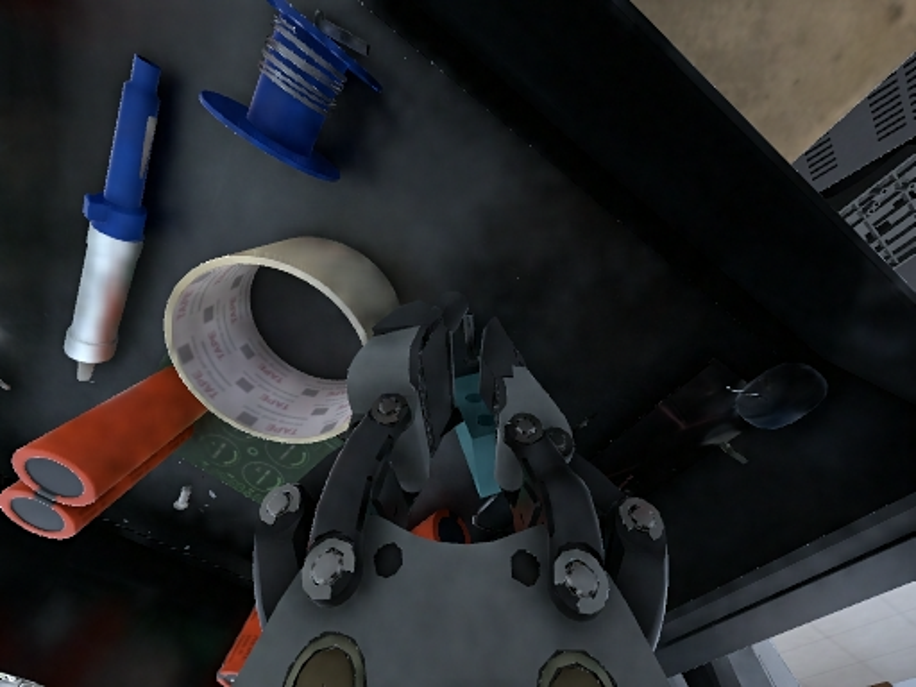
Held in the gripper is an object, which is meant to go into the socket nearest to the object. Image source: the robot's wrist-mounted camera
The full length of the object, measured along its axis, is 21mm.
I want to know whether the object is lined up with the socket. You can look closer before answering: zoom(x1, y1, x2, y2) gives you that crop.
zoom(400, 300, 590, 490)
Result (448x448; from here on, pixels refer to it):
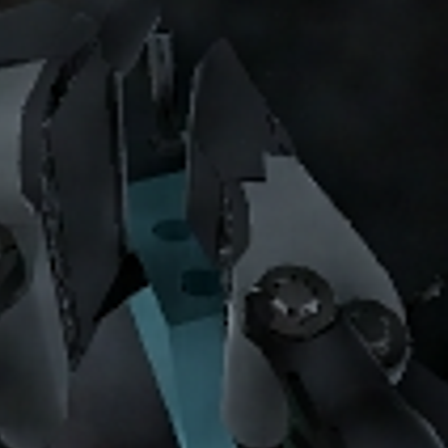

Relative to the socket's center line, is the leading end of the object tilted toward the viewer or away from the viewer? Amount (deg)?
4 degrees toward

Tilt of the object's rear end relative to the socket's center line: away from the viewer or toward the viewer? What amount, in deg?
4 degrees away
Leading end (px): (171, 147)
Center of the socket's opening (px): (201, 282)
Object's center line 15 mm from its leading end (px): (162, 66)
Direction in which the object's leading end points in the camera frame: [0.11, 0.93, 0.34]
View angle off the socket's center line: 52 degrees
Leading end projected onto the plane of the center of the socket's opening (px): (188, 281)
